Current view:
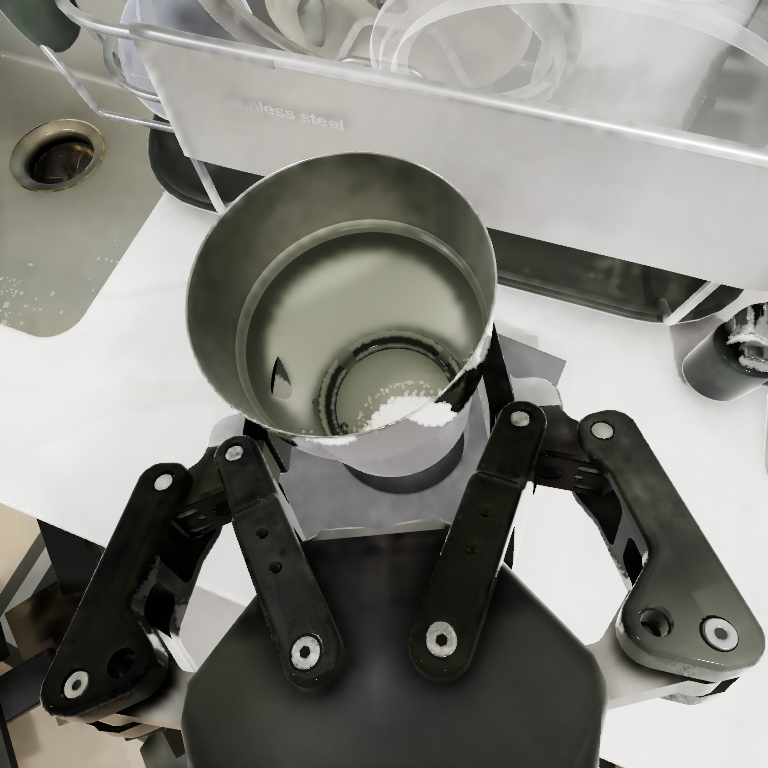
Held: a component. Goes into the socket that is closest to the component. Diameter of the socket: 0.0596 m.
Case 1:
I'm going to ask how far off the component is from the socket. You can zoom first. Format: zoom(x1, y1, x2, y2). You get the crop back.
zoom(220, 170, 620, 570)
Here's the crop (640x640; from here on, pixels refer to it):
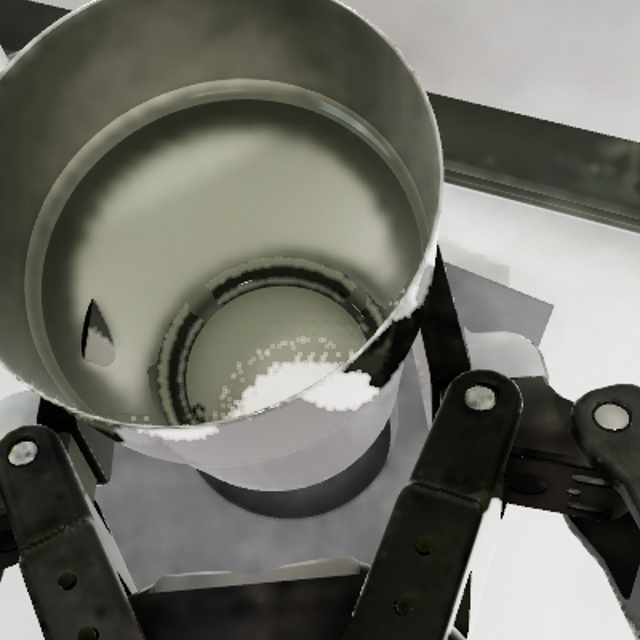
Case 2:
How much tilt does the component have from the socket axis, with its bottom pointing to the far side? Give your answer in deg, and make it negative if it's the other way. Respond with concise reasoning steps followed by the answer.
If it were straight, the component would be seen about 20° from end-on
It's seen about 17° from end-on
Its back end leans 20 - 17 = 3° to the near side, so its bottom points to the far side
Answer: 3
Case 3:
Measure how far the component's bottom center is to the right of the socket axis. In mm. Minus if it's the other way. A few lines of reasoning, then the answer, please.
Bottom at (278, 374), socket at (288, 409)
Gap along the axis ≈ 29.8 mm
Pushed straight in, it lands at (279, 412)
Its miss has a component of 9.2 px left
Scale that way ≈ 3.67 px/mm
Offset = 9.2 / 3.67 = 2.5 mm
Answer: -2.5
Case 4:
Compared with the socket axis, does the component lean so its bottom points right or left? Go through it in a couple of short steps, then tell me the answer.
Bottom at (278, 374)
50 mm back along its center line: (242, 302)
If it were straight, that would be at (277, 283)
The difference has a component of 34.1 px left
At about 5.36 px/mm, that's 34.1 / 5.36 = 6.4 mm
Its back end leans asin(6.4 / 50) = 7° that way, so its bottom points right
Answer: Right
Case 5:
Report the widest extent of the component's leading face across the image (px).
220 px
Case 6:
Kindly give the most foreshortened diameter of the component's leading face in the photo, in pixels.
209 px
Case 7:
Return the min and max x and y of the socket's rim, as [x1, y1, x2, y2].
[179, 309, 397, 518]
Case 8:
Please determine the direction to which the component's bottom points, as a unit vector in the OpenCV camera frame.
[0.15, 0.30, 0.94]
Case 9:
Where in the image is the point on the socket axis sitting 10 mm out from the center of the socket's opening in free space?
(288, 397)
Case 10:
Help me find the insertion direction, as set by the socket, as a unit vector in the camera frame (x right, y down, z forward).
[0.02, 0.38, 0.93]
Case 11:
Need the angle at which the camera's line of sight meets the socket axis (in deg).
18 deg
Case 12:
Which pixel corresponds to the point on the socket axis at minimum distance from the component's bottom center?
(289, 371)
